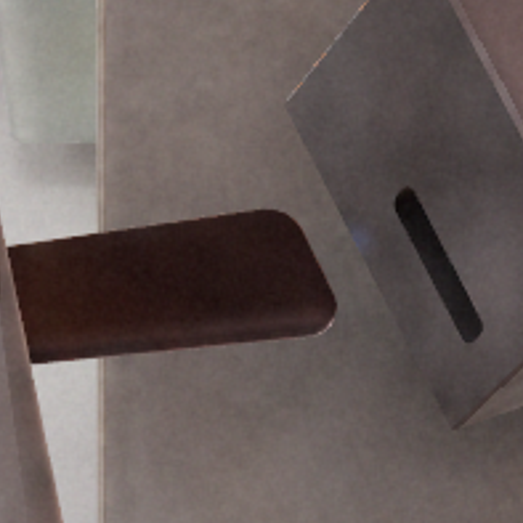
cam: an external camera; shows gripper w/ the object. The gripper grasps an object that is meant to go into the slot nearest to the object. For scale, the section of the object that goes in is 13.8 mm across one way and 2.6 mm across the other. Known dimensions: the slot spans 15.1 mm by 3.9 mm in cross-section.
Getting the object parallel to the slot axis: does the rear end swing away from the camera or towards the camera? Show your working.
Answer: If it were straight, the object would be seen about 58° from end-on
It's seen about 65° from end-on
Its rear end leans 65 - 58 = 7° away from the camera, so its leading end points towards the camera
Answer: Towards
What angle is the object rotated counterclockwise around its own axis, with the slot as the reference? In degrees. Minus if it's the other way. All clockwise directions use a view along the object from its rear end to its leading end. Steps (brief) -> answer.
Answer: Across its leading end, its midline runs from x=291, y=214 to x=344, y=323
Matched to the slot, that would run from x=297, y=202 to x=337, y=334
So it's rolled about 16° counterclockwise
Answer: 16
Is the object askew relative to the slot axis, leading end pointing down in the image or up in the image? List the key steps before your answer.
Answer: Leading end at x=317, y=268
20 mm back along its center line: x=107, y=294
If it were straight, that would be at x=127, y=330
The difference has a component of 40.2 px up in the image
At about 11.78 px/mm, that's 40.2 / 11.78 = 3.4 mm
Its rear end leans asin(3.4 / 20) = 10° that way, so its leading end points down in the image
Answer: Down
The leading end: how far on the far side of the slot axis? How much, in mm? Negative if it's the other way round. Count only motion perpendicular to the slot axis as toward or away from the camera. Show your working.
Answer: Leading end at x=317, y=268, slot at x=438, y=264
Gap along the axis ≈ 11.1 mm
Pushed straight in, it lands at x=417, y=235
Its miss has a component of 10.2 px away from the camera
Scale that way ≈ 6.27 px/mm
Offset = 10.2 / 6.27 = 1.6 mm
Answer: 1.6
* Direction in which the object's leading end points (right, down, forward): [0.91, -0.14, 0.39]
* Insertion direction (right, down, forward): [0.82, -0.29, 0.49]
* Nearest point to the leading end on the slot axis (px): x=337, y=298
